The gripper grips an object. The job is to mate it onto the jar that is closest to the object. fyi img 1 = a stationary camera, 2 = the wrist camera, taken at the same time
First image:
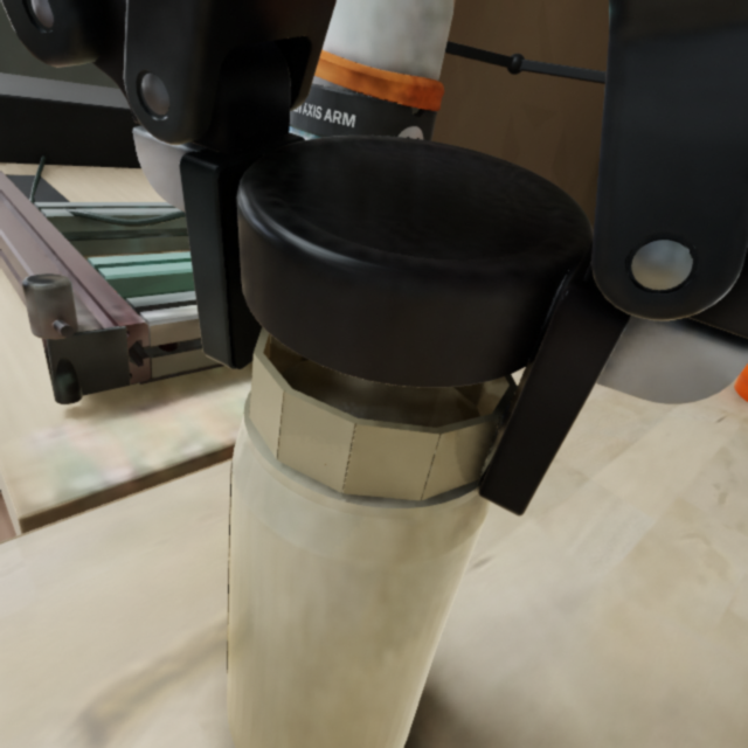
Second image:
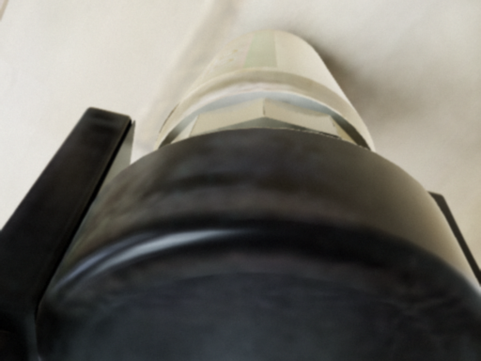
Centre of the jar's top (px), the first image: (386, 353)
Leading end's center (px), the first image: (402, 285)
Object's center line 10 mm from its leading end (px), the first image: (412, 225)
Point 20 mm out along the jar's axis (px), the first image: (412, 233)
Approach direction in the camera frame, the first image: [-0.17, 0.86, 0.49]
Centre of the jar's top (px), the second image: (261, 245)
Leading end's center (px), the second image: (261, 279)
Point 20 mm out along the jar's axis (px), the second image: (261, 340)
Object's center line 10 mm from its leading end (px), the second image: (260, 345)
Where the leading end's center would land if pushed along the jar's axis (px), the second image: (260, 234)
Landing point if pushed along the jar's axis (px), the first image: (388, 348)

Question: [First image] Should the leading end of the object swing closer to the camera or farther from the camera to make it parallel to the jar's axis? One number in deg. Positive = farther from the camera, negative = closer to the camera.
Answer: -11

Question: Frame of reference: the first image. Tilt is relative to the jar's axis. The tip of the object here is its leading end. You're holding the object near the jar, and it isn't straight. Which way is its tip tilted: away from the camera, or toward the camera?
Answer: away

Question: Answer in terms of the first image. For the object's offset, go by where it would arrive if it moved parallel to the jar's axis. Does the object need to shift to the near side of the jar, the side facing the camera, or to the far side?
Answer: near

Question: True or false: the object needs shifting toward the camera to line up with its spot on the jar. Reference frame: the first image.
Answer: True

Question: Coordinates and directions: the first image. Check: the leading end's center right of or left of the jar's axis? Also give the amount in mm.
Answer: 0.1 mm right

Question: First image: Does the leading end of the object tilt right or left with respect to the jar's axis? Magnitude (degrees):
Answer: 1 degree right
